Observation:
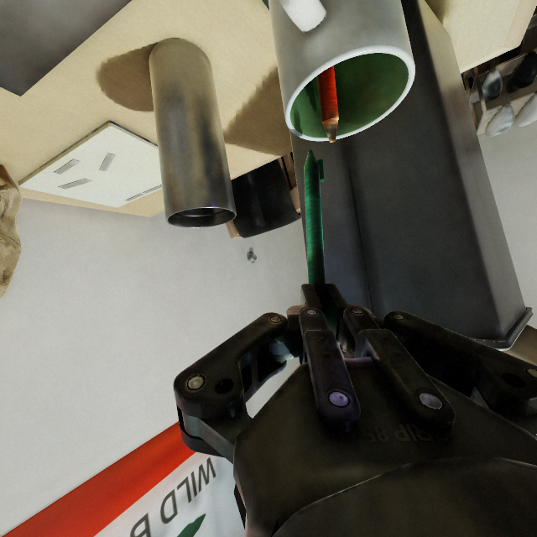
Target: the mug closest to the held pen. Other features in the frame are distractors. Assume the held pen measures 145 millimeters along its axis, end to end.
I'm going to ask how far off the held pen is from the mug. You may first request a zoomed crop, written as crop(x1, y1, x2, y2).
crop(210, 0, 480, 270)
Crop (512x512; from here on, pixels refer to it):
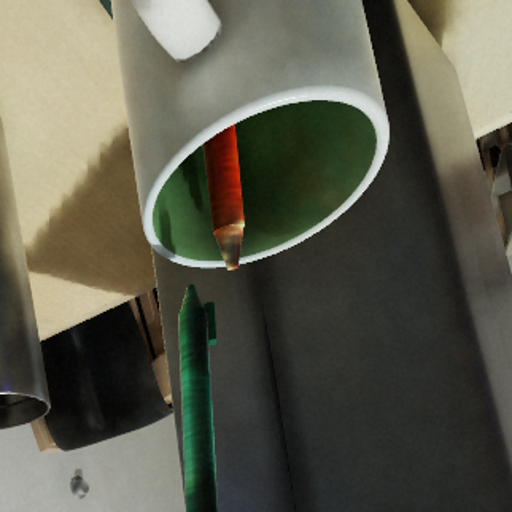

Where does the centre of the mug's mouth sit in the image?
(257, 201)

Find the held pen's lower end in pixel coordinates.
(190, 286)

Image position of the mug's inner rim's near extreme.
(254, 115)

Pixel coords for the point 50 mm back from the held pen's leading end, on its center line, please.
(196, 395)

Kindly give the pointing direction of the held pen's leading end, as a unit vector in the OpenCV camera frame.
[0.00, -0.97, 0.25]

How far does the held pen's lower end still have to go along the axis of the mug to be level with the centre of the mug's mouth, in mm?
14.7 mm

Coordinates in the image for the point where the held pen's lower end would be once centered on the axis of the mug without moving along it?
(264, 239)

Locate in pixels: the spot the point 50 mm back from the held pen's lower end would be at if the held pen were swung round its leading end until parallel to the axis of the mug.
(210, 402)

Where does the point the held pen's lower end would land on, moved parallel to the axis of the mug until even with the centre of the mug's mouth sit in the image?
(185, 253)

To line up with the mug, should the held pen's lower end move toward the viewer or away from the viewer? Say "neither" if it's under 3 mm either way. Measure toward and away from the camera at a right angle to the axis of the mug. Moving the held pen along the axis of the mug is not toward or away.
toward

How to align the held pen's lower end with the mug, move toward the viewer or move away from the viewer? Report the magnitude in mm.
toward, 17.8 mm

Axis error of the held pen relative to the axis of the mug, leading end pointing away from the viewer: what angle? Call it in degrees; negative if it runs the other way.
+13

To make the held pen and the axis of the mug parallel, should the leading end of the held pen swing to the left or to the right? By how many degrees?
left, 5°

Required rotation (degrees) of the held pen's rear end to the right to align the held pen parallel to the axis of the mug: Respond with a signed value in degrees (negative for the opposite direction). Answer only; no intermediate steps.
+5

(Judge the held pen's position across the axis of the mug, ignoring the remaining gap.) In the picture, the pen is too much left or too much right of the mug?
Too much left

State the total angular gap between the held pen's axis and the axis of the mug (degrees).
14°
